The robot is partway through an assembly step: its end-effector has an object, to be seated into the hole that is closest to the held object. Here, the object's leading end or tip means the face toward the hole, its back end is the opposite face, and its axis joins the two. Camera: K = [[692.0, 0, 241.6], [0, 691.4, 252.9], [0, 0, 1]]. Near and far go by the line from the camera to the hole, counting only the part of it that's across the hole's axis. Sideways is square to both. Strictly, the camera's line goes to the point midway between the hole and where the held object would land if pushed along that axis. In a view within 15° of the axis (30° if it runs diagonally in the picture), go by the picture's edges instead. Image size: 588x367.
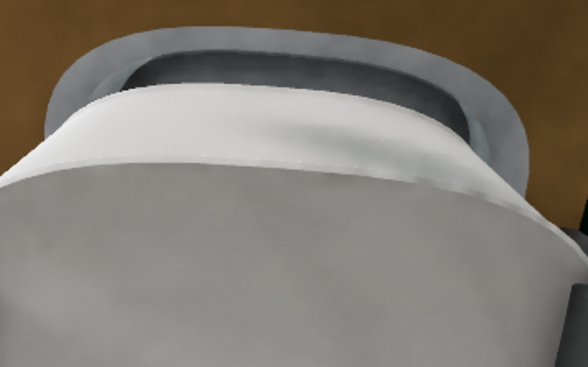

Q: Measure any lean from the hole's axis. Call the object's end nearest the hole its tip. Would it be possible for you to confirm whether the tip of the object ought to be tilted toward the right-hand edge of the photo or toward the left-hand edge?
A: It ought to be tilted toward the right-hand edge.
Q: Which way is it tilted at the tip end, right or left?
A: left
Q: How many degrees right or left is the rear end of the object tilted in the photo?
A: 7° right.
